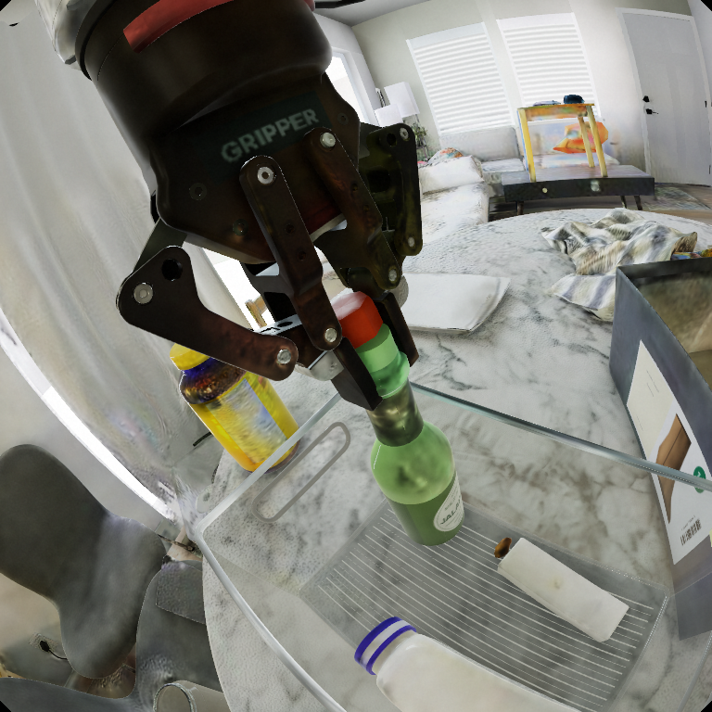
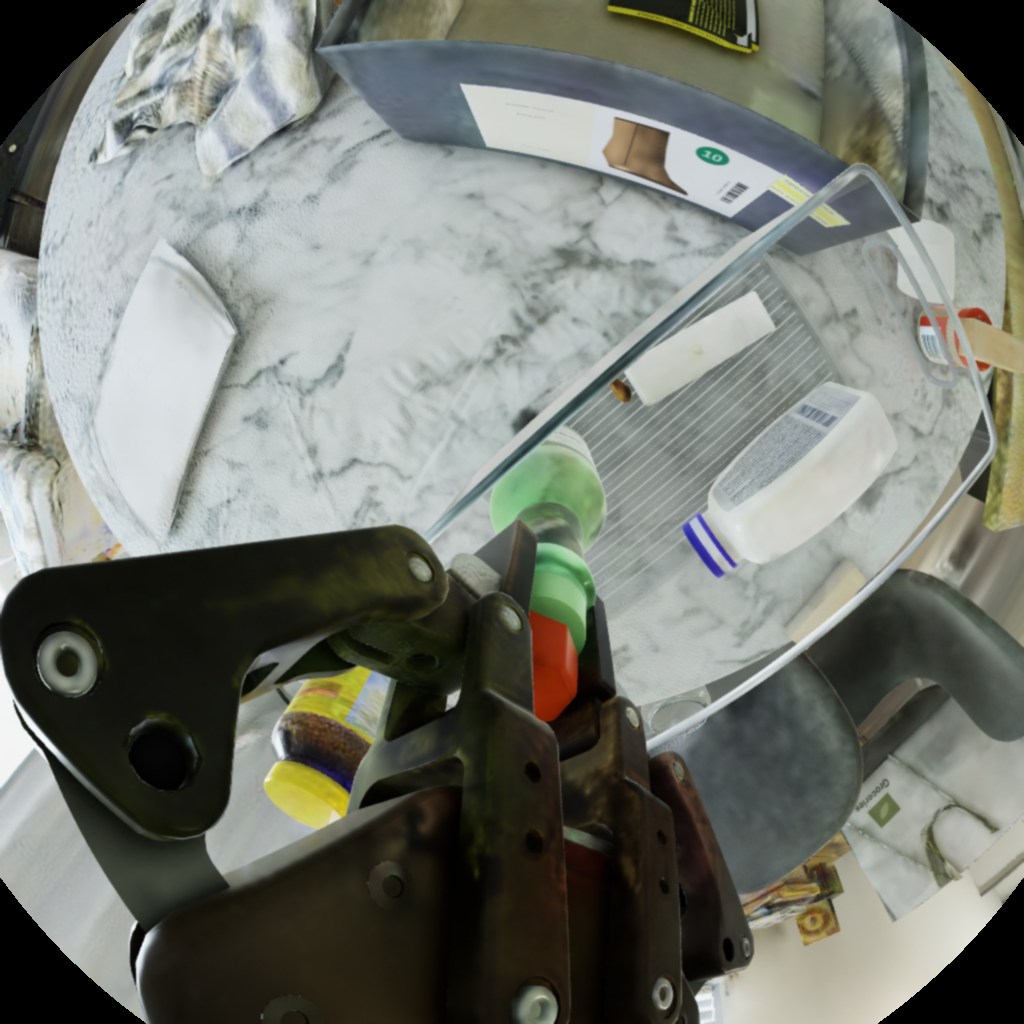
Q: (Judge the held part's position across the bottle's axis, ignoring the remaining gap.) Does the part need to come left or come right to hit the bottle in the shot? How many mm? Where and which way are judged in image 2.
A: Right, 2.8 mm

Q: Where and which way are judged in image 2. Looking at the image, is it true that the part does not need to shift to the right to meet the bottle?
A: No

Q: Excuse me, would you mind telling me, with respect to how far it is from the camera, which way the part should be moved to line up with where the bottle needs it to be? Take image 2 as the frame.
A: Nearer the camera

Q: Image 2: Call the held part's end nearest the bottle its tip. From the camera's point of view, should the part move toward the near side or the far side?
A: Toward the near side.

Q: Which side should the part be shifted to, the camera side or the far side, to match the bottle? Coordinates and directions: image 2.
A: The camera side, 3.4 mm.

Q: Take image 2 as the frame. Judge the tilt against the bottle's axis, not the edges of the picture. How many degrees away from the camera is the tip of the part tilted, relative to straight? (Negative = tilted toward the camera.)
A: -5.9°
